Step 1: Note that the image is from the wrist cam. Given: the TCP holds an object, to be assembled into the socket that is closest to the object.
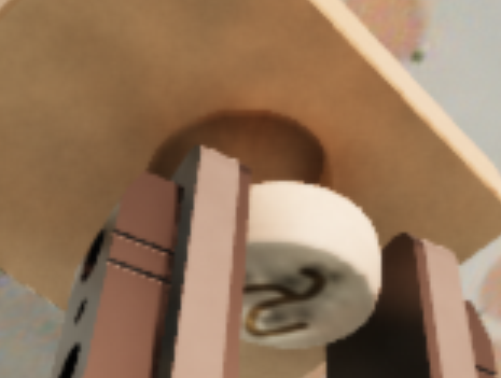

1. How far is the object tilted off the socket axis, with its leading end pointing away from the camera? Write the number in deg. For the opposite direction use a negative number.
-10

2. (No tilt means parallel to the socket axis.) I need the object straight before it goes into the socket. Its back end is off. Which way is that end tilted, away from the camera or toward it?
Away from the camera.

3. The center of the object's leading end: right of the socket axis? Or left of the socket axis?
Right

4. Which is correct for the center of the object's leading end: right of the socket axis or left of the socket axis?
Right

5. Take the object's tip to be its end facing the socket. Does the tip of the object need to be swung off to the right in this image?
No.

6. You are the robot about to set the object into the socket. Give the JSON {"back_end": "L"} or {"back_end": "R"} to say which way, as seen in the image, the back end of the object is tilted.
{"back_end": "L"}

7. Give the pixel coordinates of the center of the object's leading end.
[288, 237]

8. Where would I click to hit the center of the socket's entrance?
[238, 190]

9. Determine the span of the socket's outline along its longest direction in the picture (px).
191

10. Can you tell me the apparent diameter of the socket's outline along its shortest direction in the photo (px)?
153

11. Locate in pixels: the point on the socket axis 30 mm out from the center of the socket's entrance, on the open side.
[267, 339]

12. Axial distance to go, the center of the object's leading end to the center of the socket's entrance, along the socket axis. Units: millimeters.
12.3 mm

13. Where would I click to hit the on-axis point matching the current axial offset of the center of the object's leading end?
[249, 244]

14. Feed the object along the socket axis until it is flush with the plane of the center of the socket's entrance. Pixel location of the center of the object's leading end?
[275, 183]

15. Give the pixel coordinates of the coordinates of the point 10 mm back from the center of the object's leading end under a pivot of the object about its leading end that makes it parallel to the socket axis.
[300, 287]
